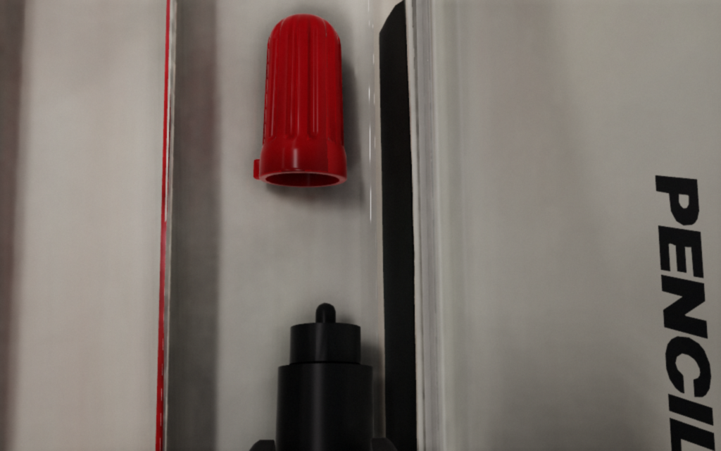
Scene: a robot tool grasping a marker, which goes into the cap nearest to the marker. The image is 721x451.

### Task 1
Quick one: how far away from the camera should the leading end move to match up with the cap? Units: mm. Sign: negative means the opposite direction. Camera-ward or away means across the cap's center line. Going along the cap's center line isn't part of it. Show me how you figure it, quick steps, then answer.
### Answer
Leading end at [325, 302], cap at [302, 180]
Gap along the axis ≈ 24.9 mm
Pushed straight in, it lands at [326, 178]
Its miss has a component of 2.1 px closer to the camera
Scale that way ≈ 0.9 px/mm
Offset = 2.1 / 0.9 = 2.3 mm
Answer: 2.3
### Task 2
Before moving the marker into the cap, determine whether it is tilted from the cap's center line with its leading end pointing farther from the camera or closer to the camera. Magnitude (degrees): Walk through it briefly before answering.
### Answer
If it were straight, the marker would be seen about 91° from end-on
It's seen about 79° from end-on
Its tail end leans 91 - 79 = 12° closer to the camera, so its leading end points farther from the camera
Answer: Farther, 12°
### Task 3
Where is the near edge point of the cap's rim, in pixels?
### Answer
[302, 172]
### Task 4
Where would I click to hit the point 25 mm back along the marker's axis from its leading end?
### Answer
[324, 437]
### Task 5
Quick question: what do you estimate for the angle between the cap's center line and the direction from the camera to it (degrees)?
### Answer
80°
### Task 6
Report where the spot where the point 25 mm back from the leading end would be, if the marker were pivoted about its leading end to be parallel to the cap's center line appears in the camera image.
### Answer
[325, 433]
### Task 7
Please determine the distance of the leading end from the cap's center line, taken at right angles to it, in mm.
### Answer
5.3 mm
